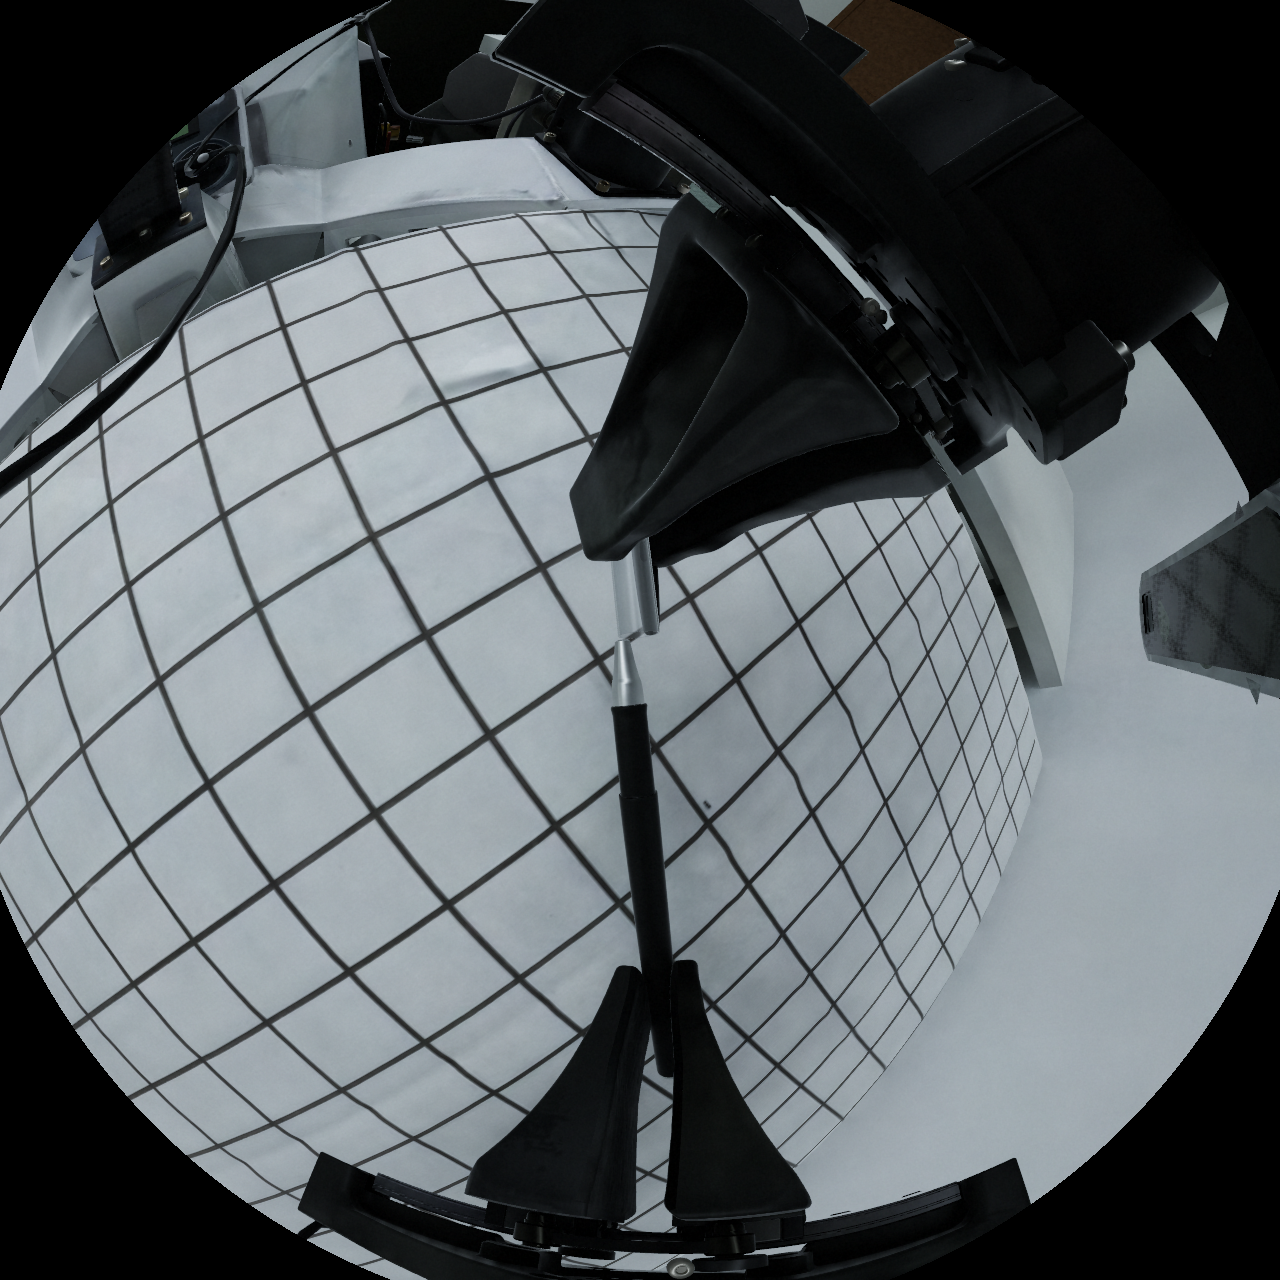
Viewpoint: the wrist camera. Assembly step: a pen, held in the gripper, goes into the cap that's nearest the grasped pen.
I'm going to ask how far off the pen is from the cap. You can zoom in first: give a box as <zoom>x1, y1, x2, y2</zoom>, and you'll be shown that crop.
<zoom>540, 620, 700, 780</zoom>
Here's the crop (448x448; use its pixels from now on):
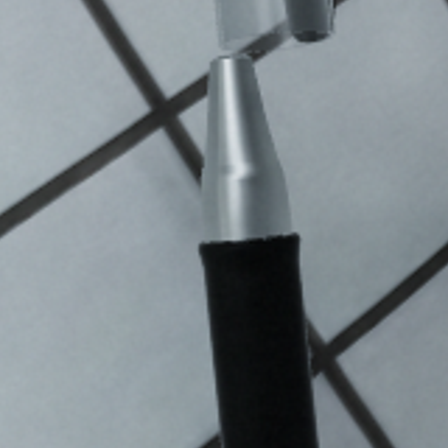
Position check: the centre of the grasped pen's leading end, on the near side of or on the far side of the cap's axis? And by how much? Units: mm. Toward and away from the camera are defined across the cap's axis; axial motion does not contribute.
Far side, 2.3 mm
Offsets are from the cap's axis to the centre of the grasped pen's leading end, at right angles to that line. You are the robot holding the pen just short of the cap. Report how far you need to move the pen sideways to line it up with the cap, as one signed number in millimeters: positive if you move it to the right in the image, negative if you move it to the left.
+4.0 mm
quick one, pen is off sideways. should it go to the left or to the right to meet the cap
to the right
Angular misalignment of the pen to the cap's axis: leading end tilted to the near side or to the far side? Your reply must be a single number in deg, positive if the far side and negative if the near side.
-4
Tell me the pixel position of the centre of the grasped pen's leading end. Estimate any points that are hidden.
(230, 56)
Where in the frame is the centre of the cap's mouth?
(277, 41)
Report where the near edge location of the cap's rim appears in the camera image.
(277, 33)
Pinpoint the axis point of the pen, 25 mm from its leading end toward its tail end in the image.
(260, 351)
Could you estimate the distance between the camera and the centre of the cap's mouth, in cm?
10.9 cm
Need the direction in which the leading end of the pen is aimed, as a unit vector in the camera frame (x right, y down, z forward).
[-0.10, -0.99, 0.06]
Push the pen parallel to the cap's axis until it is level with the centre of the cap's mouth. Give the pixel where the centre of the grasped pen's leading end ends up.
(229, 50)
